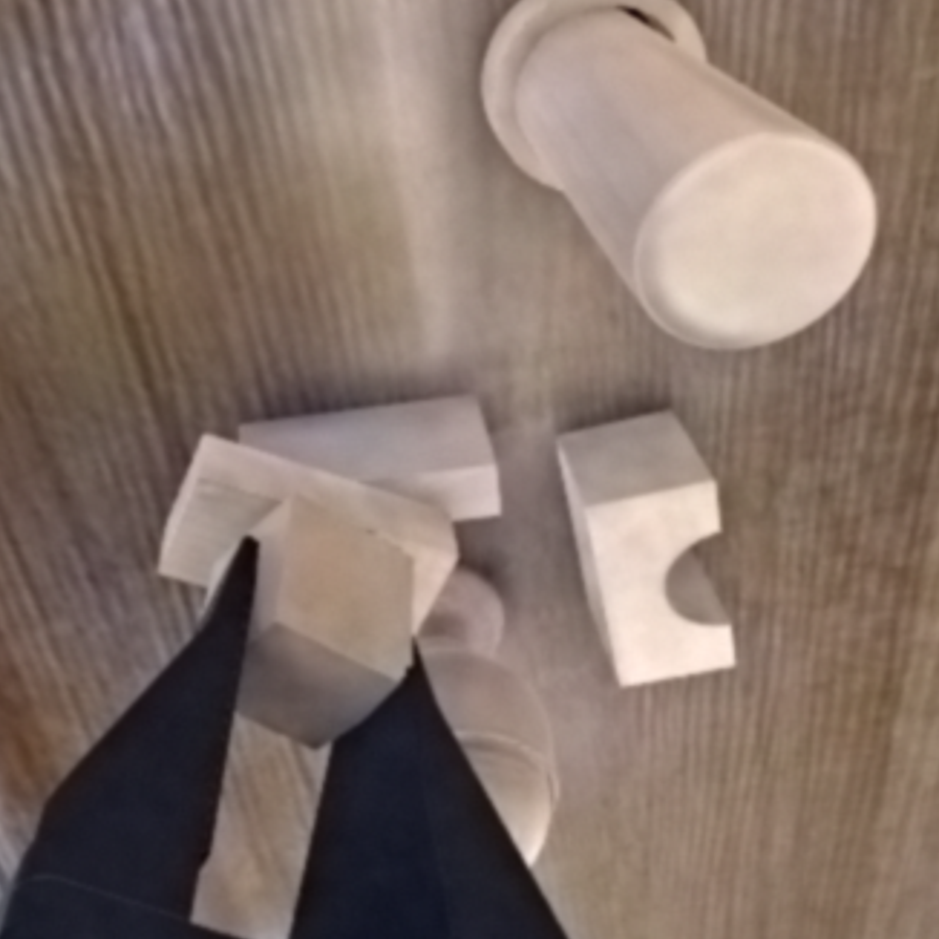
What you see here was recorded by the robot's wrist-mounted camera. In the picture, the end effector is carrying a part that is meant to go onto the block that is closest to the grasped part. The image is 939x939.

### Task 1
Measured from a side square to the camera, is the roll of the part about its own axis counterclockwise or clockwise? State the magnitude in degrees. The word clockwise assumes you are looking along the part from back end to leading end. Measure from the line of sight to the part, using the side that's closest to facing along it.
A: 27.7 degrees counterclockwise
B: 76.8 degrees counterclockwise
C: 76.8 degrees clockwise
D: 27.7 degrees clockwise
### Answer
D
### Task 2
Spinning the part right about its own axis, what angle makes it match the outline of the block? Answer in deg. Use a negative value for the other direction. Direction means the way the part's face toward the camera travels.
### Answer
-12.0
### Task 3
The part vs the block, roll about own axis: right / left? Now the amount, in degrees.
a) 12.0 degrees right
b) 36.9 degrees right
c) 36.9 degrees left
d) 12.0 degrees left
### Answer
a
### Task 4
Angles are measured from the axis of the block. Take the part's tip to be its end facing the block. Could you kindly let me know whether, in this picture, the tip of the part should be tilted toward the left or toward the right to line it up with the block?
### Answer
The tip should be tilted toward the left.
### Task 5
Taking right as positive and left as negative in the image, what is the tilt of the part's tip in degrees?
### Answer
7.1°
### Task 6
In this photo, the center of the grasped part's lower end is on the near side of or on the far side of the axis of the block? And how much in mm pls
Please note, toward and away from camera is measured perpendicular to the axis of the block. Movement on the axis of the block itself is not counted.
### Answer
Near side, 9 mm
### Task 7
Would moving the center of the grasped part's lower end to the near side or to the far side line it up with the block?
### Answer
Far side
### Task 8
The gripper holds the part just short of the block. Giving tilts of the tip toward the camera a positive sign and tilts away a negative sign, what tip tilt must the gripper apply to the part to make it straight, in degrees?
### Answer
-6.3°
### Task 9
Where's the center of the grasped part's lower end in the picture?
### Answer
[312, 559]
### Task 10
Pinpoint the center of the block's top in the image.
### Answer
[309, 565]
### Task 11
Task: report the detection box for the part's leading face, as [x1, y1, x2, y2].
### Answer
[214, 485, 414, 626]
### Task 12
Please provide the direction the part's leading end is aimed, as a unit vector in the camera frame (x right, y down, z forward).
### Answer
[0.13, -0.57, 0.81]
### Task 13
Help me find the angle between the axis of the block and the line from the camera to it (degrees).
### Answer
42.4 degrees
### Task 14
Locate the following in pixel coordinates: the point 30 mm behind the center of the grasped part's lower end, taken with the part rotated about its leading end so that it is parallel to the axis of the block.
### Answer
[313, 676]
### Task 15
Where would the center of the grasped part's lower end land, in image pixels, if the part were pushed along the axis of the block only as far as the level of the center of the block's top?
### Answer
[311, 532]
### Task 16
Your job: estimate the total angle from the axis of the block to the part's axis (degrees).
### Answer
9.5 degrees
